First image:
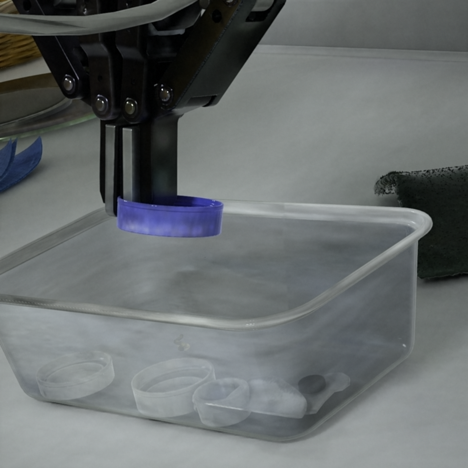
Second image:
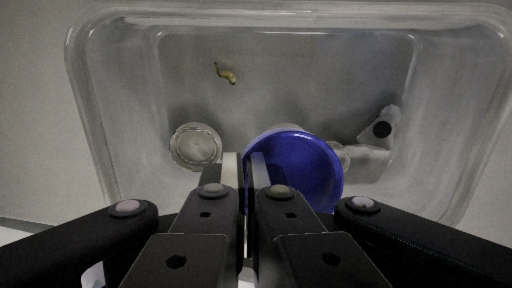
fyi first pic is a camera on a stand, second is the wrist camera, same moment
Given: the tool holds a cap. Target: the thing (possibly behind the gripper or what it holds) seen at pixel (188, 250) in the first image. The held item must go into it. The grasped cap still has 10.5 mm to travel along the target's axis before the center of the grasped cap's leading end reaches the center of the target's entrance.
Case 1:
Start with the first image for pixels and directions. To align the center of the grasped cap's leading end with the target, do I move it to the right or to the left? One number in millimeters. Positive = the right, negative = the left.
5.5
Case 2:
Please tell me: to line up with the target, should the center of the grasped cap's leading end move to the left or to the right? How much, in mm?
Right, 5.5 mm
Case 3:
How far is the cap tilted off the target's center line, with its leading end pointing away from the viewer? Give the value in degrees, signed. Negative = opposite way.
-9
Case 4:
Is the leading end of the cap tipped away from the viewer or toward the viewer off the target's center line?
Toward
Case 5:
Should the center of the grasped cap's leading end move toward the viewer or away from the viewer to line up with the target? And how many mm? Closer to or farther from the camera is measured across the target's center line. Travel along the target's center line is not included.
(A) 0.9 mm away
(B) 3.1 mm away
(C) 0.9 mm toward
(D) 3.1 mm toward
B
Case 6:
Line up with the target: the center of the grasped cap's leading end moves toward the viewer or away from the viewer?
Away
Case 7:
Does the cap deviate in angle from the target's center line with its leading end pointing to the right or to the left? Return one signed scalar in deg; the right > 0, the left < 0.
-15
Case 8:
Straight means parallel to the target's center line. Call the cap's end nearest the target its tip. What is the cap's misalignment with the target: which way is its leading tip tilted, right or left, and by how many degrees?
Left, 15 degrees
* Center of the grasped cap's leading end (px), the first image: (169, 230)
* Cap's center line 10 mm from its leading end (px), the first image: (170, 204)
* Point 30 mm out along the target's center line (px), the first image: (172, 176)
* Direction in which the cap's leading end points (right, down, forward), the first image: [-0.07, 0.99, 0.13]
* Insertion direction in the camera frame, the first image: [0.19, 0.93, 0.30]
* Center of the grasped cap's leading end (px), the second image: (285, 175)
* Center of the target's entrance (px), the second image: (288, 150)
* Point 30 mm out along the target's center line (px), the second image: (295, 194)
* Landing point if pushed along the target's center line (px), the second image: (283, 162)
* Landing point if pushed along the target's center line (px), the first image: (174, 255)
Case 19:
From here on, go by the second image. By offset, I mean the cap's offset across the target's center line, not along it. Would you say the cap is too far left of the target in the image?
Yes
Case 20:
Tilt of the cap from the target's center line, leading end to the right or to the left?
Left
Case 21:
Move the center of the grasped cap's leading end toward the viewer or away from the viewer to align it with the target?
Toward
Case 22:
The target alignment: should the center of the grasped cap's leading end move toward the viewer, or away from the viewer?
Toward
